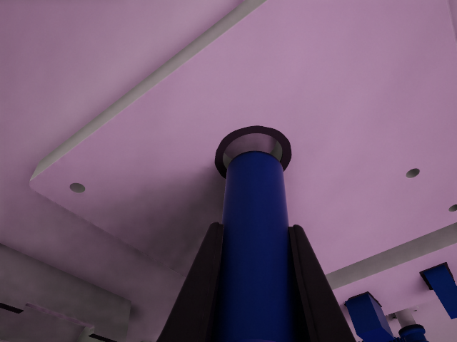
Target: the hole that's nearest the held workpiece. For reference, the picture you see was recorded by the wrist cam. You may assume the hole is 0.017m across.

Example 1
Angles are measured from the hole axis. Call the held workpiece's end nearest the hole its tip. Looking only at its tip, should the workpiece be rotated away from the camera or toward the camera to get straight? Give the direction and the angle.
Toward the camera, 4.8°
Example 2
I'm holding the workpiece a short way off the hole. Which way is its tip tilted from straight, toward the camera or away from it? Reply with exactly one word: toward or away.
away
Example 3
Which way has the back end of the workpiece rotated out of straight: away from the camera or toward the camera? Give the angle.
Toward the camera, 4.8°
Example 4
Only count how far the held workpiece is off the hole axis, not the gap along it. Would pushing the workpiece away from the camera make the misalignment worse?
Yes
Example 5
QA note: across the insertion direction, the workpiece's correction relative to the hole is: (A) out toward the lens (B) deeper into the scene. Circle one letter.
A
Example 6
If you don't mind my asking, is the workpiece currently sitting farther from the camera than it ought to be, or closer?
farther
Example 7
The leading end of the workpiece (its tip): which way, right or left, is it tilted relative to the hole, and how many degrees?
Right, 7.6°
